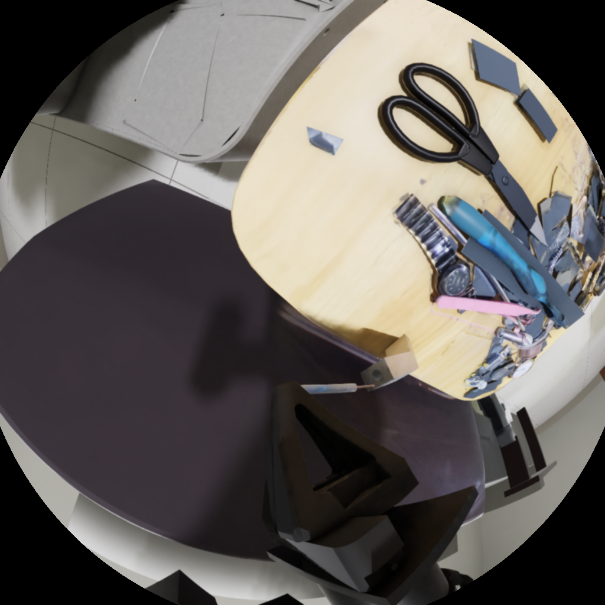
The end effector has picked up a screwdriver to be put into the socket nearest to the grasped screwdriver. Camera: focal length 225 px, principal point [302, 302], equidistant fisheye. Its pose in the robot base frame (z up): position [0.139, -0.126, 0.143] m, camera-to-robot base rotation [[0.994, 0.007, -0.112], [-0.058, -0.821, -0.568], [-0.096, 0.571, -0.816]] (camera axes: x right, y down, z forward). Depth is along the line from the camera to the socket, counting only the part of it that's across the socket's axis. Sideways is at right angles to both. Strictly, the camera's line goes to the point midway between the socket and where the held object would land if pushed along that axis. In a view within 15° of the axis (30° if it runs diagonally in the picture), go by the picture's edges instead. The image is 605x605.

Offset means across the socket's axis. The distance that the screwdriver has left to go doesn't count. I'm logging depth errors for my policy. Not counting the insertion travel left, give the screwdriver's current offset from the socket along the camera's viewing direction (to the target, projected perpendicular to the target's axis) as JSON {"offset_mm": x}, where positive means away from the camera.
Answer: {"offset_mm": -2.2}
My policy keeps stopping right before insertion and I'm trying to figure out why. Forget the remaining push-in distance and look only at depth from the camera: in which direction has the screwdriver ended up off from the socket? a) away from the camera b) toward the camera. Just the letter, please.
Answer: b
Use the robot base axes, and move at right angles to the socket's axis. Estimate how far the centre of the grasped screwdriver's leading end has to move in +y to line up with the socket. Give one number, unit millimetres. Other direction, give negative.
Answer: 1.7
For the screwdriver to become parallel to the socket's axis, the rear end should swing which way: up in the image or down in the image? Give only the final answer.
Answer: Down
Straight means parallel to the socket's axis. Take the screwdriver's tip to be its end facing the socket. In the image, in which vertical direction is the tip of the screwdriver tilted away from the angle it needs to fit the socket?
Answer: Down
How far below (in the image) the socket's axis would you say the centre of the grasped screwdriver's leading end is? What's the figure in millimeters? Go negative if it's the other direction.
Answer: 6.7
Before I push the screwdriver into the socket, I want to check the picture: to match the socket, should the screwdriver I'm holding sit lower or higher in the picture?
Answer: higher
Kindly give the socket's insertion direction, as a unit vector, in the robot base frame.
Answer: [0.74, -0.43, -0.52]
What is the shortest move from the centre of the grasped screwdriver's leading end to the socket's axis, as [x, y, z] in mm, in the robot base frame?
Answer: [-3.3, 1.7, -6.0]
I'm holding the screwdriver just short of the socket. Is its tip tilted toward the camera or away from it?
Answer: Toward the camera.
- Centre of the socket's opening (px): [376, 374]
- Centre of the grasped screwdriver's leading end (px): [373, 385]
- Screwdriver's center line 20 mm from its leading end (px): [347, 387]
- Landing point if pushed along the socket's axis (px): [381, 382]
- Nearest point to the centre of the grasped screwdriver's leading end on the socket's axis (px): [368, 377]
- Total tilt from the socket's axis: 21°
